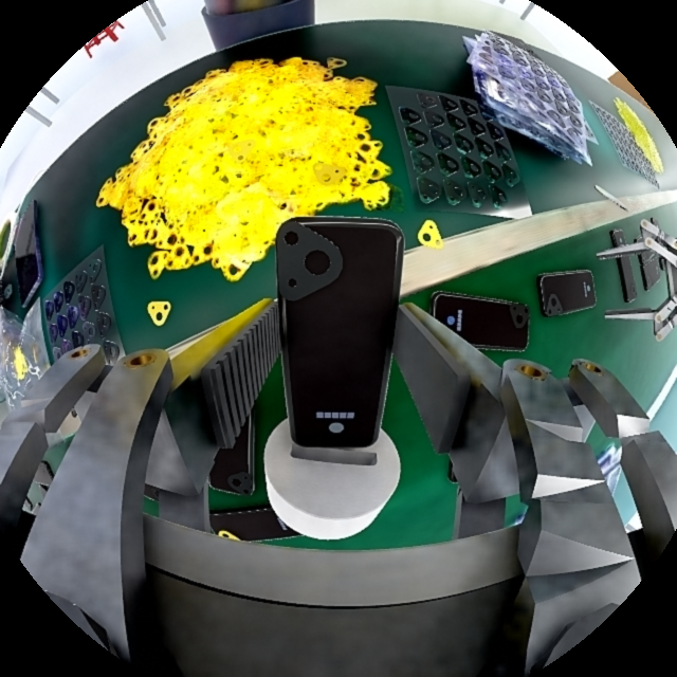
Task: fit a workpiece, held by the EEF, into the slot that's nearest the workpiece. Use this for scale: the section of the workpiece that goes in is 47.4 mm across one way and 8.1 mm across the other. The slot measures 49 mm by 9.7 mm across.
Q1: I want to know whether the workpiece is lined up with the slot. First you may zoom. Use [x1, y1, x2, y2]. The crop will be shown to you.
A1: [180, 200, 540, 560]
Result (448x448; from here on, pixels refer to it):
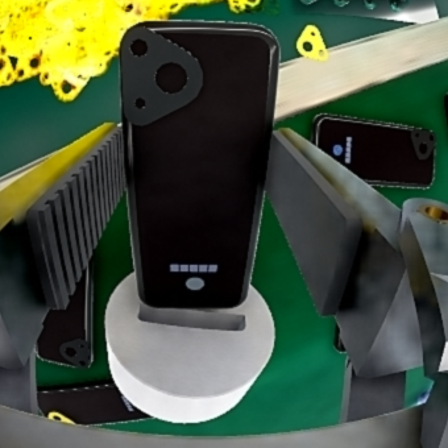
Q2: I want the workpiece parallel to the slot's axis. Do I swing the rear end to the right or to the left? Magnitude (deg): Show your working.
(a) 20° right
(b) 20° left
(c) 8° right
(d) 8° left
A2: Leading end at (192,305)
50 mm back along its center line: (195,212)
If it were straight, that would be at (212,219)
The difference has a component of 19.2 px to the left
At about 2.85 px/mm, that's 19.2 / 2.85 = 6.7 mm
Its rear end leans asin(6.7 / 50) = 8° that way, so its leading end points to the right
Final answer: c
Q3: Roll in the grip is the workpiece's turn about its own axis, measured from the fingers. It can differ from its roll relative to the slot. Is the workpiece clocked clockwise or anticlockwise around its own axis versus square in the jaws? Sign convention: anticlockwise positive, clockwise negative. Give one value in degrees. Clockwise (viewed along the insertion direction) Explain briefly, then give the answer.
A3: Across its leading end, its midline runs from (148,303) to (236,304)
Square in the fingers, that would run from (148,303) to (236,305)
So it's rolled about 1° anticlockwise
Final answer: 1
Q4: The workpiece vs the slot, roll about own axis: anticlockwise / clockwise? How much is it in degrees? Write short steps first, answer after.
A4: Across its leading end, its midline runs from (148,303) to (236,304)
Matched to the slot, that would run from (148,302) to (236,305)
So it's rolled about 2° anticlockwise
Final answer: anticlockwise, 2°
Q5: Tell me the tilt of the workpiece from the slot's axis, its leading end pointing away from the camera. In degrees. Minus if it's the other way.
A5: -3
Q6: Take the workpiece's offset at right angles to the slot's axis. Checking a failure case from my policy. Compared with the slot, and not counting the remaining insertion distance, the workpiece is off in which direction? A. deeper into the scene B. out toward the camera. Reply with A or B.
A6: A
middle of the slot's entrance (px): (192,318)
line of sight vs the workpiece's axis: 41°
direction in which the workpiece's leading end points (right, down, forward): [-0.03, 0.89, 0.45]
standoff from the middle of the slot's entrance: 4.2 mm
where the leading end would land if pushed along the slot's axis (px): (191,310)
